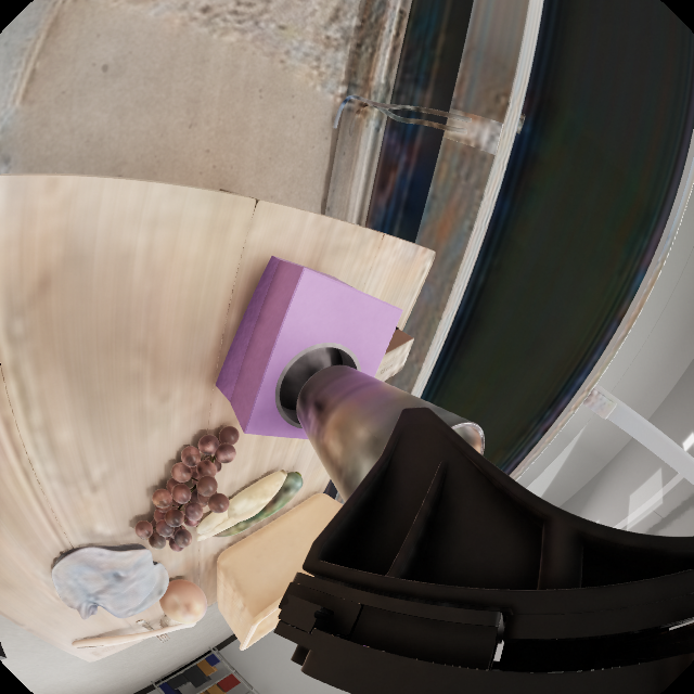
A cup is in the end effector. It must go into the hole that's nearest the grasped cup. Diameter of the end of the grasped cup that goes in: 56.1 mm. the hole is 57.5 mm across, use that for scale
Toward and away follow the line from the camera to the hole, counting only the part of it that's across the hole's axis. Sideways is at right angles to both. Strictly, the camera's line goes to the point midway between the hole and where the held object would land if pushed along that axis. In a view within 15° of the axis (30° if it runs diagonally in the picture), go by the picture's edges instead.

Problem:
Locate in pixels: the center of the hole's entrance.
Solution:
(320, 388)
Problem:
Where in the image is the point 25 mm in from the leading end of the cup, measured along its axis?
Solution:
(349, 417)
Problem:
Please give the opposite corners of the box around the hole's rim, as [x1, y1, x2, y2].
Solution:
[279, 347, 357, 425]
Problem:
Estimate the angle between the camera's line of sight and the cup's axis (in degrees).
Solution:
42
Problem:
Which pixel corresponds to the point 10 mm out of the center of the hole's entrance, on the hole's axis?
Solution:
(328, 395)
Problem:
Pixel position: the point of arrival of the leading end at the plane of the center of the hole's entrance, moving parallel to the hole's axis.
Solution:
(327, 396)
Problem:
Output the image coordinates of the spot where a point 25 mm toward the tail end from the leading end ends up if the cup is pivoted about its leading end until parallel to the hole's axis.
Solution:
(349, 417)
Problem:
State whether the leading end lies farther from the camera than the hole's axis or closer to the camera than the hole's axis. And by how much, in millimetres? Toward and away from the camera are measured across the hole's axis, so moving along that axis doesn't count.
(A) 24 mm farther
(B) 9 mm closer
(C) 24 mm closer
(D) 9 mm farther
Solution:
D
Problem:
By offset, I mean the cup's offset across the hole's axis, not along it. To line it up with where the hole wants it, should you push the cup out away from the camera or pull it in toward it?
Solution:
Pull in
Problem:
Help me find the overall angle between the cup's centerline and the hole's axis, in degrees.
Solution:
1
